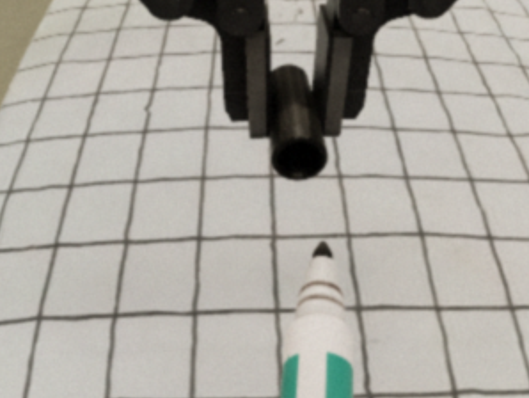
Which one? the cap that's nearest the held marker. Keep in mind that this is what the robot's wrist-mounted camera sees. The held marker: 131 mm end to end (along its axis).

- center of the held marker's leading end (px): (323, 242)
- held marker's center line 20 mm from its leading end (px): (320, 300)
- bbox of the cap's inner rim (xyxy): [277, 142, 322, 177]
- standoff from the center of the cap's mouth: 26 mm
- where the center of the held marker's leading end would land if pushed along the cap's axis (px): (312, 179)
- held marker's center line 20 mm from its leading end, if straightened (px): (332, 300)
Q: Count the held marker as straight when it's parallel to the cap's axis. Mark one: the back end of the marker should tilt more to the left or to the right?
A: right
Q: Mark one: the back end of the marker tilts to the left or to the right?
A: left
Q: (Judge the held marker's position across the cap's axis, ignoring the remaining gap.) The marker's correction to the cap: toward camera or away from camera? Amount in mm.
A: Toward camera, 8 mm.
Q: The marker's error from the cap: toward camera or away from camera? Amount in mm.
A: Away from camera, 8 mm.
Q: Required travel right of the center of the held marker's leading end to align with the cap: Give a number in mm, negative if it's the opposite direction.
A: -3
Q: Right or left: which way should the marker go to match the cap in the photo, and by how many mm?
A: Left, 3 mm
